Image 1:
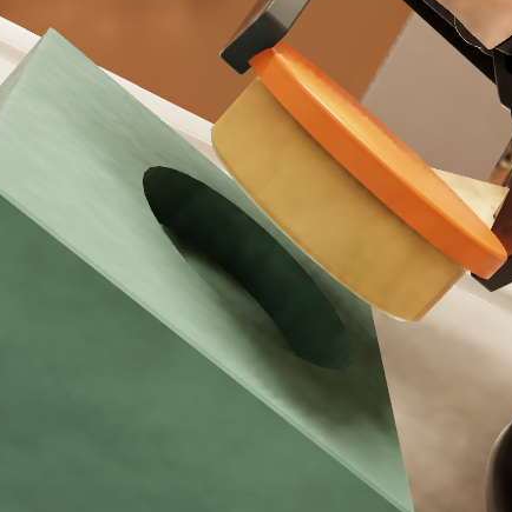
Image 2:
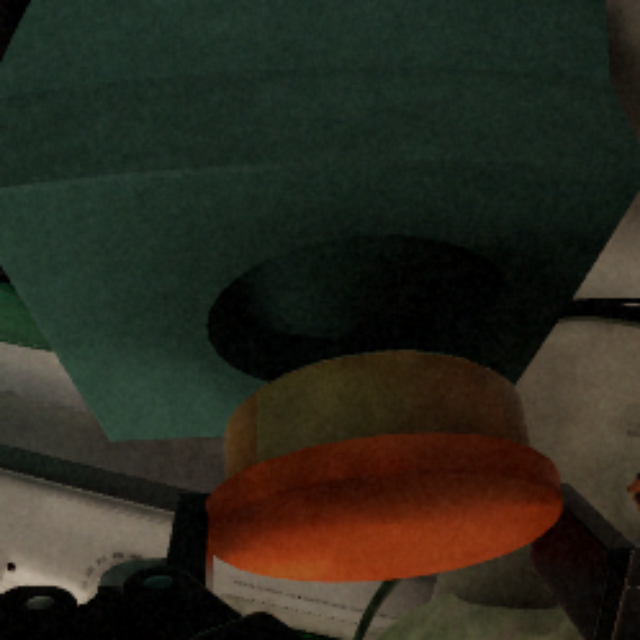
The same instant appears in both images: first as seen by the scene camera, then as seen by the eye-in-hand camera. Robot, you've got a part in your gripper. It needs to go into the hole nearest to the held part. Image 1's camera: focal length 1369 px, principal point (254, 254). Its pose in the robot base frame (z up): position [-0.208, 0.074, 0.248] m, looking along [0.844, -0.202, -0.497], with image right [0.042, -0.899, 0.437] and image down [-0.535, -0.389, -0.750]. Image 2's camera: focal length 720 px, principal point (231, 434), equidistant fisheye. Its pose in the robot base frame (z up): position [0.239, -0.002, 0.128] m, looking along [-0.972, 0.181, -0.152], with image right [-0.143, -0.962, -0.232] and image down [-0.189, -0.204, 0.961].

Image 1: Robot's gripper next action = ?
Swing the part's rear end 4 degrees towards the camera, pivoting on its leading end. Move the part 4.4 mm left and 9.0 mm away from the camera. Then push it straight in.
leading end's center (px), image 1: (311, 227)
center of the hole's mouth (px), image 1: (250, 265)
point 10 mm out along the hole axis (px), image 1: (277, 237)
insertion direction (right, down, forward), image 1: [-0.67, 0.69, 0.27]
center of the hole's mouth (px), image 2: (362, 327)
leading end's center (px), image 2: (374, 425)
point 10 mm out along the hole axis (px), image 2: (367, 366)
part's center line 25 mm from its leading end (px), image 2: (384, 529)
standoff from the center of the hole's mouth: 20.2 mm
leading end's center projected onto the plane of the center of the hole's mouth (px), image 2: (366, 346)
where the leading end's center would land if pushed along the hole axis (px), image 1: (256, 284)
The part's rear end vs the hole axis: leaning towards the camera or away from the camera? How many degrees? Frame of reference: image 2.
towards, 4 degrees
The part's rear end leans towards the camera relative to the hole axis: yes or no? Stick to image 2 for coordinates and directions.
yes
